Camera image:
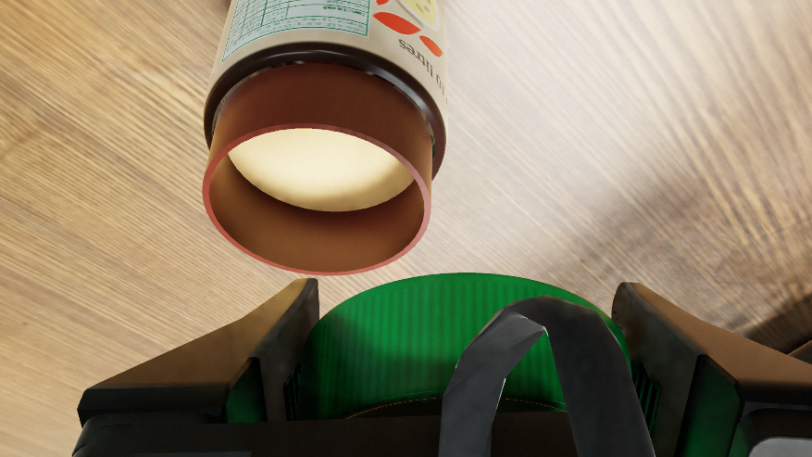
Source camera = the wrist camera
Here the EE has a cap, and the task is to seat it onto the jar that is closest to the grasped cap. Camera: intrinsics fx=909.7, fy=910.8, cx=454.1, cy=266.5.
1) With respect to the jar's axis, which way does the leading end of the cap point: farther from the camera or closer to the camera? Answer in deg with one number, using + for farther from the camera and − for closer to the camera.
-1
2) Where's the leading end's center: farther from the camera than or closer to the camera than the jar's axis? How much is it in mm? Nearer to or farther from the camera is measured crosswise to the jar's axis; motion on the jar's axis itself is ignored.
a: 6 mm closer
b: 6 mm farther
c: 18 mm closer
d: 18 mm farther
c
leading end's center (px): (465, 368)
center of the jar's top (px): (317, 207)
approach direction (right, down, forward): [0.00, -0.79, 0.62]
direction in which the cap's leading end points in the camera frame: [0.00, -0.80, 0.60]
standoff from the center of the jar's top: 58 mm
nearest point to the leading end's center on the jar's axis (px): (293, 402)
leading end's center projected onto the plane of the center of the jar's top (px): (463, 169)
